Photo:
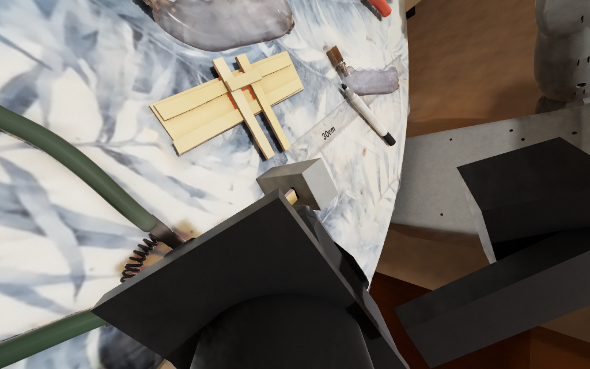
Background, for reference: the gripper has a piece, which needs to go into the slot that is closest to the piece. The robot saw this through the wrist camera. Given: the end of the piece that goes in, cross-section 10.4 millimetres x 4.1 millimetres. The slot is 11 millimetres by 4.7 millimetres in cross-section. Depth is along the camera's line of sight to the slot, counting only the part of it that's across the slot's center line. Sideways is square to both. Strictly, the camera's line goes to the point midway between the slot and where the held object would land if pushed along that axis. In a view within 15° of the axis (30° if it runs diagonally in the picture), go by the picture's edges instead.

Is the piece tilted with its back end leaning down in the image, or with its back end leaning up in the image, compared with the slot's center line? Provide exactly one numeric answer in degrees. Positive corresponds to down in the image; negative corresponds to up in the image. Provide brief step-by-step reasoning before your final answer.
Leading end at (295, 193)
10 mm back along its center line: (286, 202)
If it were straight, that would be at (286, 200)
The difference has a component of 0.8 px down in the image
At about 1.26 px/mm, that's 0.8 / 1.26 = 0.6 mm
Its back end leans asin(0.6 / 10) = 3° that way, so its leading end points up in the image
Answer: 3
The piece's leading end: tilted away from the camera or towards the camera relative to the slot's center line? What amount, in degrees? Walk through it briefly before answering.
If it were straight, the piece would be seen about 60° from end-on
It's seen about 68° from end-on
Its back end leans 68 - 60 = 8° away from the camera, so its leading end points towards the camera
Answer: towards, 8°
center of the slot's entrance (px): (295, 193)
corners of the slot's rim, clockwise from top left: (290, 187), (293, 187), (300, 198), (296, 198)
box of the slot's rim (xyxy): [290, 187, 300, 198]
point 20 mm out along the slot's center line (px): (278, 207)
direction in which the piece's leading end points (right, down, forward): [0.67, -0.63, 0.40]
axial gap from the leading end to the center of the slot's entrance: 0.8 mm
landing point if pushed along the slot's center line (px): (295, 193)
